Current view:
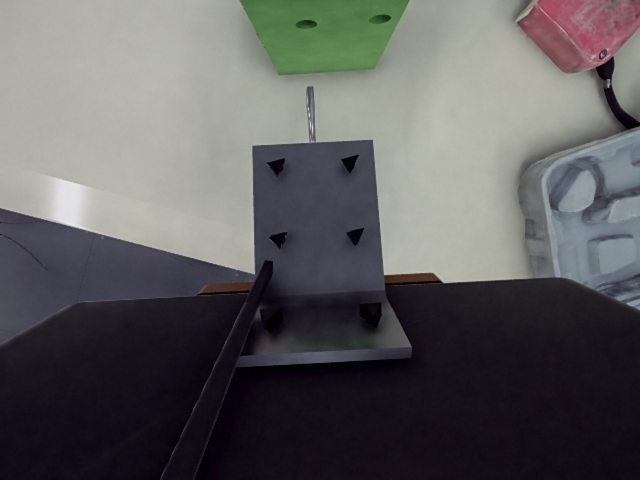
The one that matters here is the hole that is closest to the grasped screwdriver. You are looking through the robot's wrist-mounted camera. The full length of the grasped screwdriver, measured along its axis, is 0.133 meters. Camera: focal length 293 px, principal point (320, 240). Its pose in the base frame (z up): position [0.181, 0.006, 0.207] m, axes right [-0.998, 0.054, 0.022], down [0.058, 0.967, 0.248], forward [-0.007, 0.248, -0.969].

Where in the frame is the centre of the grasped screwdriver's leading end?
(309, 86)
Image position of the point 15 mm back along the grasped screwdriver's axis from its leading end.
(311, 123)
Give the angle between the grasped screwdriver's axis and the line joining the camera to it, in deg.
79°
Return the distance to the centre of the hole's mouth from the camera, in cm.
15.0 cm
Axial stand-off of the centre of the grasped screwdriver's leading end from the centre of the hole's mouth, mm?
23.3 mm
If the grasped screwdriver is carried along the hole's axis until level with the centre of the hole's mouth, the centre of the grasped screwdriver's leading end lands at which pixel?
(306, 24)
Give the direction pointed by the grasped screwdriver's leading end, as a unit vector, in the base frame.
[0.00, -1.00, 0.04]
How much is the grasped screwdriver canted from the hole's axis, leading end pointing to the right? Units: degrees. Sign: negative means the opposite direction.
0
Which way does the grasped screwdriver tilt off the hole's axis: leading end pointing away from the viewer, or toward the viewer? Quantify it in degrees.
toward, 2°
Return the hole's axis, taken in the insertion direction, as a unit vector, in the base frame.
[0.00, -1.00, 0.00]
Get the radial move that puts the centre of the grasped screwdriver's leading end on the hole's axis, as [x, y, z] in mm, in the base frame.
[-0.1, 0.0, -0.3]
